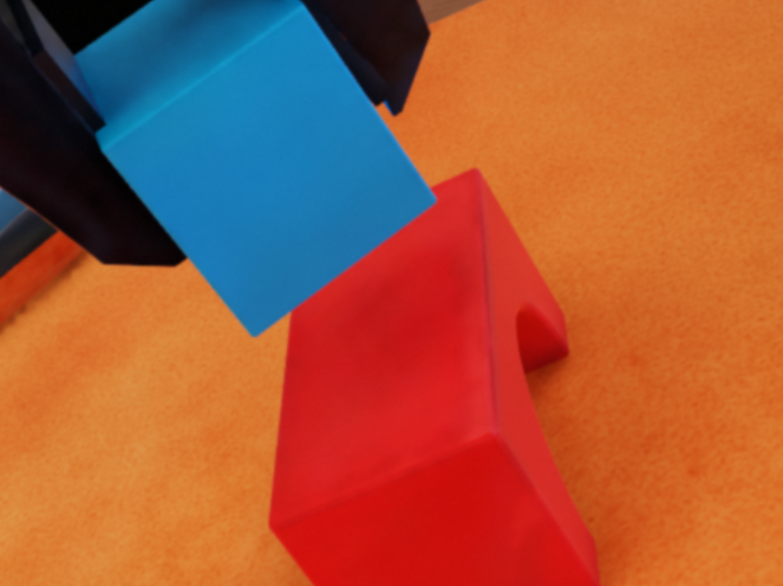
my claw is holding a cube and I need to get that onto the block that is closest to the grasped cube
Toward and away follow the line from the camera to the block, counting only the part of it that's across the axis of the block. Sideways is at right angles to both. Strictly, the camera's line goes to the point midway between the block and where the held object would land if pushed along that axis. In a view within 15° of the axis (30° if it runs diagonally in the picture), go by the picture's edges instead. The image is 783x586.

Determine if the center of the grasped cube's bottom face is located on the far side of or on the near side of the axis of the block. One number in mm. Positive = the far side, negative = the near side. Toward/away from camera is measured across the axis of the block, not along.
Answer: 0
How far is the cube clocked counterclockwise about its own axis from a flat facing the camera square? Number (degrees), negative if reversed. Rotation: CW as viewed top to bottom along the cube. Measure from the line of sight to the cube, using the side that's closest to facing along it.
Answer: -1
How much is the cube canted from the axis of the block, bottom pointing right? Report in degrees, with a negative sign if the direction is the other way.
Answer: 3
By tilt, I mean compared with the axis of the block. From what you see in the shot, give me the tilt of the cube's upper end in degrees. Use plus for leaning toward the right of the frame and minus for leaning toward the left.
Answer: -3°
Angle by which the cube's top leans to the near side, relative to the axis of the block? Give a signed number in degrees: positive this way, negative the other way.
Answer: 1
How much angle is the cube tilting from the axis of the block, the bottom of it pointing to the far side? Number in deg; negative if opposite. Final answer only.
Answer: 1
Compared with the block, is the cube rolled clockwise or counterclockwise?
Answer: counterclockwise
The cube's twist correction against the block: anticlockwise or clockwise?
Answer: The twist correction is clockwise.
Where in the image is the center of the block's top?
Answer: (382, 325)
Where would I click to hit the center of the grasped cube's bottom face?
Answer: (313, 220)
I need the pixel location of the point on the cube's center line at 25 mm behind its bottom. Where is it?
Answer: (198, 64)
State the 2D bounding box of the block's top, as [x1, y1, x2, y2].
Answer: [264, 163, 495, 526]
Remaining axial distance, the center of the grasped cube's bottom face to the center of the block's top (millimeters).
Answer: 18 mm
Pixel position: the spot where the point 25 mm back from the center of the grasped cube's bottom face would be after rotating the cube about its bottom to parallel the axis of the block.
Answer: (206, 57)
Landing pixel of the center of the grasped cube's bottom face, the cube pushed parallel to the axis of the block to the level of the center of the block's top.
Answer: (382, 325)
